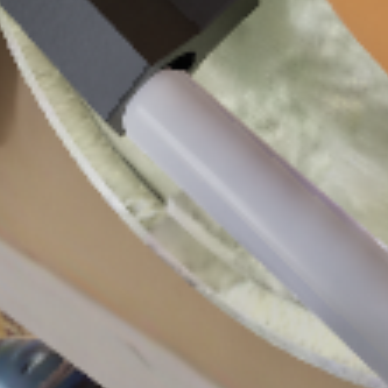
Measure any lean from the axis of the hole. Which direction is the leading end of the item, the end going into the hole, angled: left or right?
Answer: left

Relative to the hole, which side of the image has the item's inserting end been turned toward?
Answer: Left

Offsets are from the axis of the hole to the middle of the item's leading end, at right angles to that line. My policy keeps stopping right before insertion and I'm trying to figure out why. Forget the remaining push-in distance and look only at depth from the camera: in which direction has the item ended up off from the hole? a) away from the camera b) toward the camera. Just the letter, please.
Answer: b

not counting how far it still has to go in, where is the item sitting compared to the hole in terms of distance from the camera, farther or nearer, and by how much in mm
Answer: nearer, 6.7 mm

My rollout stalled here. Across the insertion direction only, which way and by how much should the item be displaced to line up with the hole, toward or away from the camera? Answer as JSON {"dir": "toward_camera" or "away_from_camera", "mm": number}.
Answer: {"dir": "away_from_camera", "mm": 6.7}

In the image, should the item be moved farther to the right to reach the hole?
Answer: Yes

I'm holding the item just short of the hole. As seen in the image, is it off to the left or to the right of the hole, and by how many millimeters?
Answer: To the left, 2.8 mm
